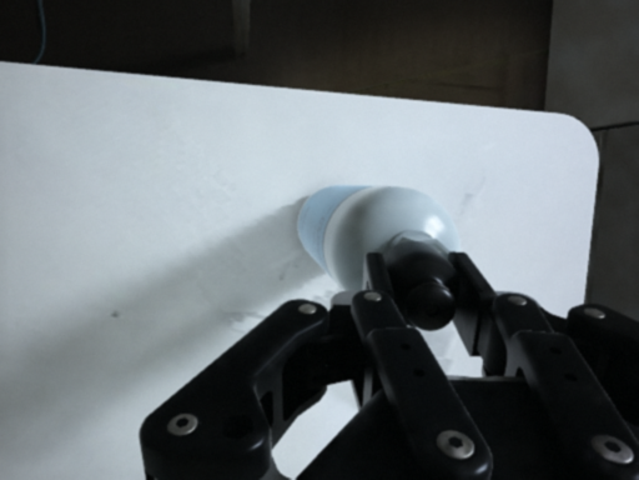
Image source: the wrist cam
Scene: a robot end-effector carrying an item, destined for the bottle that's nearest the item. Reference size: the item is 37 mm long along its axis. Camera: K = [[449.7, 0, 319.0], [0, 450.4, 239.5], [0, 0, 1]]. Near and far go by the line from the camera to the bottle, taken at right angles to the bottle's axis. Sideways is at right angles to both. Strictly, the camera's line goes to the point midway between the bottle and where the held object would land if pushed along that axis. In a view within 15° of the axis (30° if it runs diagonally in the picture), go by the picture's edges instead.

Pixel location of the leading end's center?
(411, 274)

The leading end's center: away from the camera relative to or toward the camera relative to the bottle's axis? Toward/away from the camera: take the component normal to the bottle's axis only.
Toward

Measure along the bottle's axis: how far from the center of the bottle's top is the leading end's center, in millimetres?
7 mm

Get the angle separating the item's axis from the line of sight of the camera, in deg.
21 deg

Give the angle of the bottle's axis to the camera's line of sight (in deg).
25 deg

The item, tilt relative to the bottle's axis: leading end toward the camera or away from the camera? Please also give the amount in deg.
Away, 6 deg

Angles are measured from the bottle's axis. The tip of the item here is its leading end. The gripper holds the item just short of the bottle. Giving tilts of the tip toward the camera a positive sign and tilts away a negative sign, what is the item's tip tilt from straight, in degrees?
-6°

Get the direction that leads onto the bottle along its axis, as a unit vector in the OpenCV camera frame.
[-0.16, -0.12, 0.98]

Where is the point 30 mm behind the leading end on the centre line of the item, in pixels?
(428, 302)

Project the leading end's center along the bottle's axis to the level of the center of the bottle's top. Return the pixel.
(404, 271)

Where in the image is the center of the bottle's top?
(427, 265)

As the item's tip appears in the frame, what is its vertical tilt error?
Tip tilted up

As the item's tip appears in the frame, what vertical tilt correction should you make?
Tip tilted down
